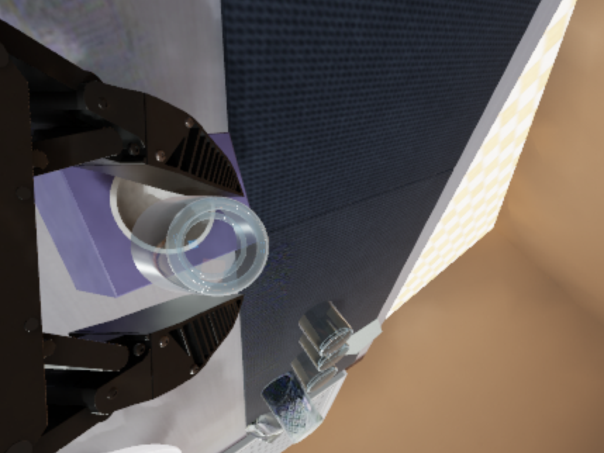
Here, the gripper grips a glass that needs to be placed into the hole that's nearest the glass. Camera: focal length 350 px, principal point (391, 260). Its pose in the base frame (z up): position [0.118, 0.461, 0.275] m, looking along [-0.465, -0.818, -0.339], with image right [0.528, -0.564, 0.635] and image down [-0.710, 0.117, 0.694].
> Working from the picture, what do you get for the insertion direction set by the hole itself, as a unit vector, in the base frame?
[-0.66, 0.08, -0.75]
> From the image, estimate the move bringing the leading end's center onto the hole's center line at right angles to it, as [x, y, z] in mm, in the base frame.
[16.0, -7.2, -14.8]
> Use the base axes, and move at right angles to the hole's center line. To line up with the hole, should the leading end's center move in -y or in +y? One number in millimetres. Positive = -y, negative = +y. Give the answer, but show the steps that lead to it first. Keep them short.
Move down in the image ≈ -21.9 mm, along [-0.75, 0.02, 0.66]
Move away from the camera ≈ 6.8 mm, along [-0.06, -1.00, -0.05]
y: -21.9 × 0.02 + 6.8 × -1.0 = -7.2 mm
Answer: +7.2
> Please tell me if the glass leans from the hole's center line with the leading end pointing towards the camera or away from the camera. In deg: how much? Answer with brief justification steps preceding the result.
If it were straight, the glass would be seen about 30° from end-on
It's seen about 18° from end-on
Its rear end leans 30 - 18 = 12° towards the camera, so its leading end points away from the camera
Answer: away, 12°
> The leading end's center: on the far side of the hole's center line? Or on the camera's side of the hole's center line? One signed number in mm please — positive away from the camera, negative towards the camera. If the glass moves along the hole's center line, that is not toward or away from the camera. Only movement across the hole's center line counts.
-6.8
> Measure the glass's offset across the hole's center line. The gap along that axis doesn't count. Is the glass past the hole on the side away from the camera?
No
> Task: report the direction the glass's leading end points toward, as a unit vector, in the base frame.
[-0.66, -0.13, -0.74]
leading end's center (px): (189, 244)
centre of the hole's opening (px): (169, 204)
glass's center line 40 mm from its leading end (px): (221, 246)
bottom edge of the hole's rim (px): (172, 249)
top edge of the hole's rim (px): (165, 158)
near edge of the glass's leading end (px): (130, 248)
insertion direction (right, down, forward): [-0.87, -0.04, 0.49]
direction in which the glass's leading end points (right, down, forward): [-0.74, -0.05, 0.67]
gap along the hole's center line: 28.3 mm
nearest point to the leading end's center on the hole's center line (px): (198, 202)
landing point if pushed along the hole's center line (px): (159, 243)
